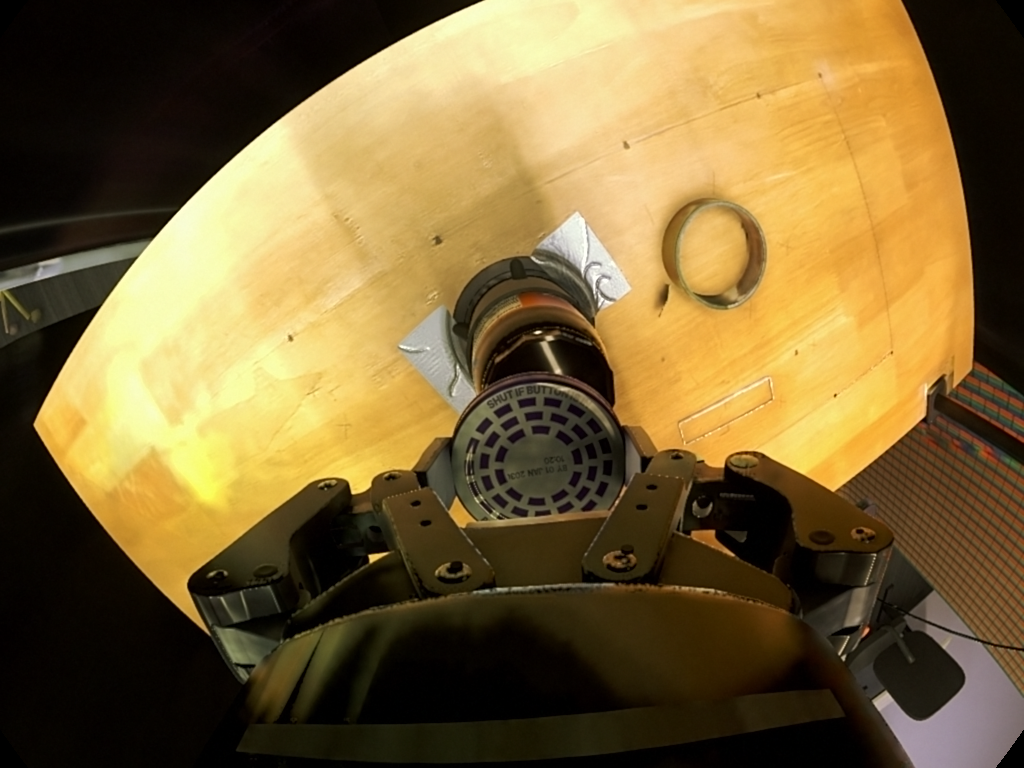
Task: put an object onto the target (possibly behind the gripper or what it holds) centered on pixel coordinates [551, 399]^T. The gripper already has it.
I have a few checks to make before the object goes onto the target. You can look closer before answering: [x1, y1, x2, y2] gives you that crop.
[390, 300, 690, 600]
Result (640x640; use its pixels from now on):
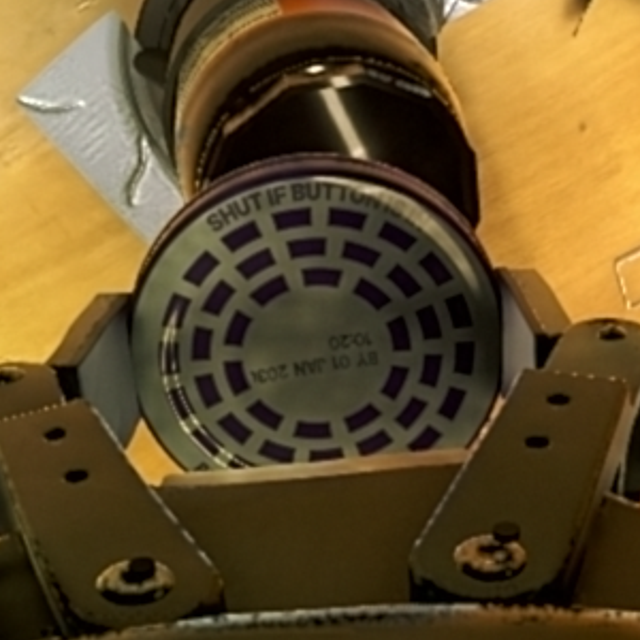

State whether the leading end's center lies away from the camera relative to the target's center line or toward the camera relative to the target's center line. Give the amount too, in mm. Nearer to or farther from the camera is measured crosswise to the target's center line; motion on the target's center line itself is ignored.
4.9 mm away

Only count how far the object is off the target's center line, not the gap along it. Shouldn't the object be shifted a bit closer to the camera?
Yes

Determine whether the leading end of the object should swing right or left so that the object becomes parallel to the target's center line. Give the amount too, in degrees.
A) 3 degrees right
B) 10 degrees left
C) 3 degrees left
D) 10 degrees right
C

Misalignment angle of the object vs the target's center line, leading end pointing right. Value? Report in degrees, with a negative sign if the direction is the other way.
3

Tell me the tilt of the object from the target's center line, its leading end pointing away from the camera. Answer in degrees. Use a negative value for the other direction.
10
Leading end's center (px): (316, 339)
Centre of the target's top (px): (344, 212)
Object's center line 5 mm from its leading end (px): (317, 350)
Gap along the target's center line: 36.2 mm
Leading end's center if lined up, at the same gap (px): (376, 296)
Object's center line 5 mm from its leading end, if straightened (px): (320, 354)
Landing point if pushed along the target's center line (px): (295, 248)
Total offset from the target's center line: 13.0 mm
